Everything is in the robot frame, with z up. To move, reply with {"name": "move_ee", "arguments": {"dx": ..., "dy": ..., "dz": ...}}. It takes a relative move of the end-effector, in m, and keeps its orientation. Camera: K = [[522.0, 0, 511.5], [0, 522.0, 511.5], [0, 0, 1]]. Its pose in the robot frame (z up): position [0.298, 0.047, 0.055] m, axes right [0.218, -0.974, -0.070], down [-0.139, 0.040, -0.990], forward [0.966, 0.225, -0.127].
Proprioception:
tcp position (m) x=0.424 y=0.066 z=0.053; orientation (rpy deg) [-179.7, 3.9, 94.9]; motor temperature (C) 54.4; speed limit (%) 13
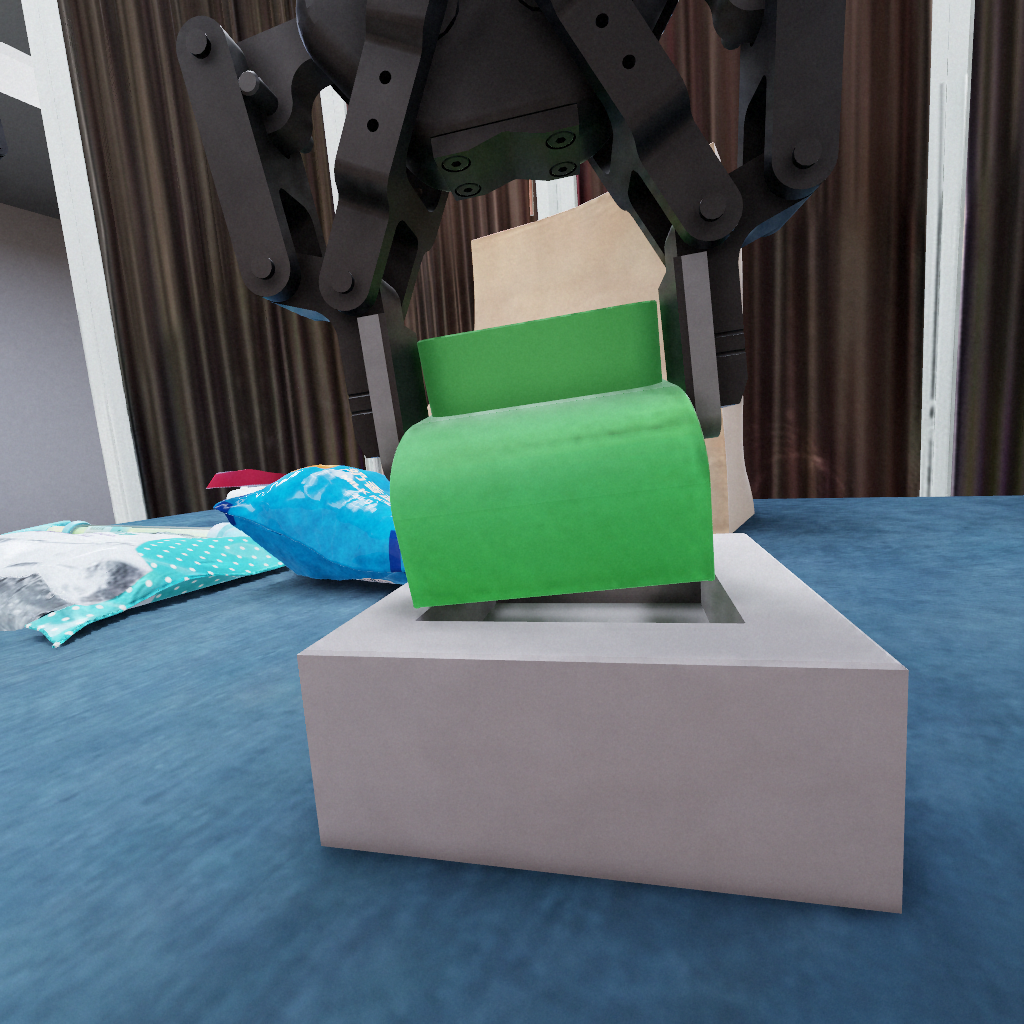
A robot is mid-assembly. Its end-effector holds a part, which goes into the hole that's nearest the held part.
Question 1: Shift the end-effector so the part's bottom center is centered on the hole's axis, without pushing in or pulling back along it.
{"name": "move_ee", "arguments": {"dx": -0.003, "dy": -0.005, "dz": 0.000}}
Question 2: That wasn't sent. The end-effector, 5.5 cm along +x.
{"name": "move_ee", "arguments": {"dx": 0.055, "dy": 0.000, "dz": 0.000}}
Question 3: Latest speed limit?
13%
